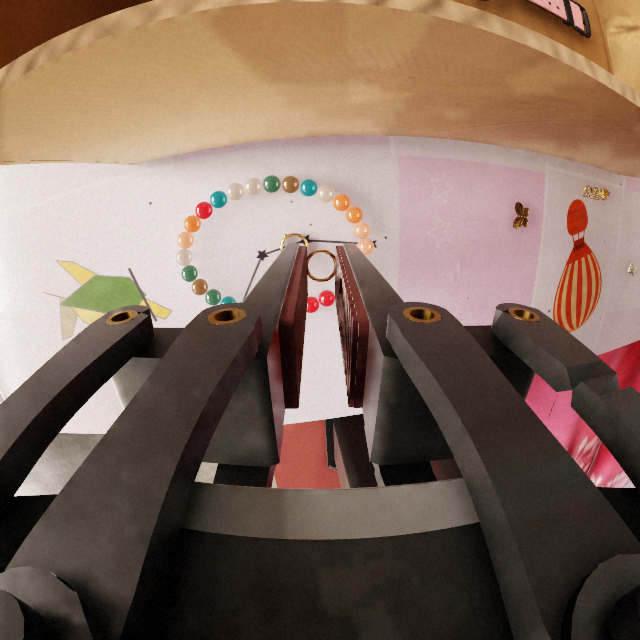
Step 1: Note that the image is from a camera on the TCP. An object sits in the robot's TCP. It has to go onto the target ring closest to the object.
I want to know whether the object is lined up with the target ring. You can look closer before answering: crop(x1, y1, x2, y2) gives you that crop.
crop(260, 200, 380, 320)
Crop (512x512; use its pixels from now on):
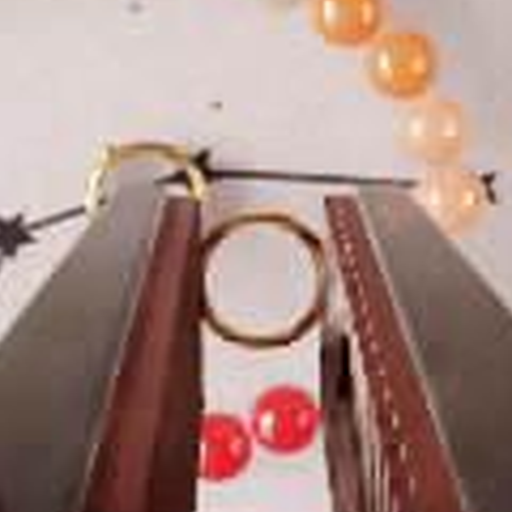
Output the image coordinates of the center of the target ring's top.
(143, 198)
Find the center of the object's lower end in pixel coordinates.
(265, 278)
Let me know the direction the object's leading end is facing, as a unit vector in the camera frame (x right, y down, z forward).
[0.00, -0.18, 0.98]
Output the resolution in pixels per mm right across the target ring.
9.6
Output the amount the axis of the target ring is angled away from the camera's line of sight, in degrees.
11°
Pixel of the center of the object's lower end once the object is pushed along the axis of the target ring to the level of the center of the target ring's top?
(237, 230)
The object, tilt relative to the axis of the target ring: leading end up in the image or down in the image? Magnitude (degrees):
Hard to tell from this view: probably between 19° up and 24° down. I'd look again from closer, or from another side.
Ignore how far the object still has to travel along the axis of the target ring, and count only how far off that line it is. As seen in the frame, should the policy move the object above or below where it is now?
Above
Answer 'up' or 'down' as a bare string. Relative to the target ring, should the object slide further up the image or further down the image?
up
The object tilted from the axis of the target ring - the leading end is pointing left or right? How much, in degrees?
Hard to tell from this view: somewhere between 15° left and 28° right. A closer look or another angle would help.
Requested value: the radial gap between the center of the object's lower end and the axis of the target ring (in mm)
10 mm
